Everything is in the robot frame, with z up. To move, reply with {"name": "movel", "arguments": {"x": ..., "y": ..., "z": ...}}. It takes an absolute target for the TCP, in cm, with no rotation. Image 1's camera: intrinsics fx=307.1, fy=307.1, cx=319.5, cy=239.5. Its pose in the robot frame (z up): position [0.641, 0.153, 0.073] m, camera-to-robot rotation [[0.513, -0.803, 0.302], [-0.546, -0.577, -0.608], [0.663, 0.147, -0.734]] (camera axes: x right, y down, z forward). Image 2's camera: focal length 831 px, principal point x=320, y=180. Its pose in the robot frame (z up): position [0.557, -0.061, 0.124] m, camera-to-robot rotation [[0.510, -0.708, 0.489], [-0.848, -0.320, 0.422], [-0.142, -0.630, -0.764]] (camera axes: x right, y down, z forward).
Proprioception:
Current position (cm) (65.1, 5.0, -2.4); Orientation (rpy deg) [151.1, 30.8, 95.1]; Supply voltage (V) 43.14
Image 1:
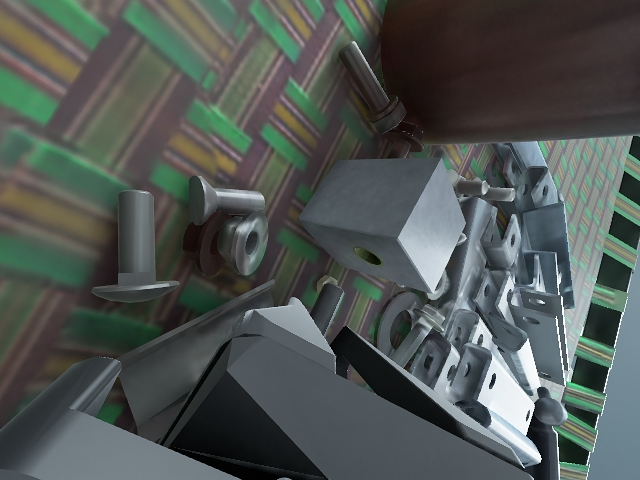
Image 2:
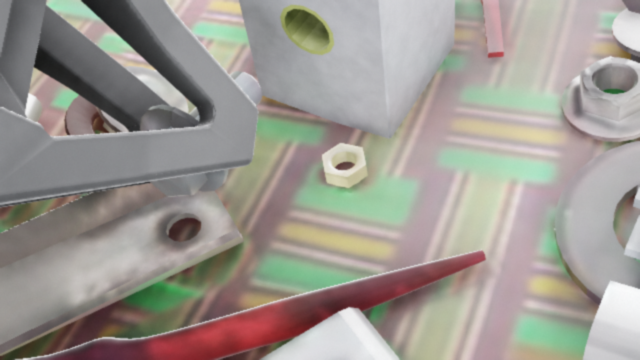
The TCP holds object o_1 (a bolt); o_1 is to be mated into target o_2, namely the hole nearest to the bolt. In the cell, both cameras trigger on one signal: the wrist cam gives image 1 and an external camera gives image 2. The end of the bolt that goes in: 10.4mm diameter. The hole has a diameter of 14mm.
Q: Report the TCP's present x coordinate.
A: 65.1 cm
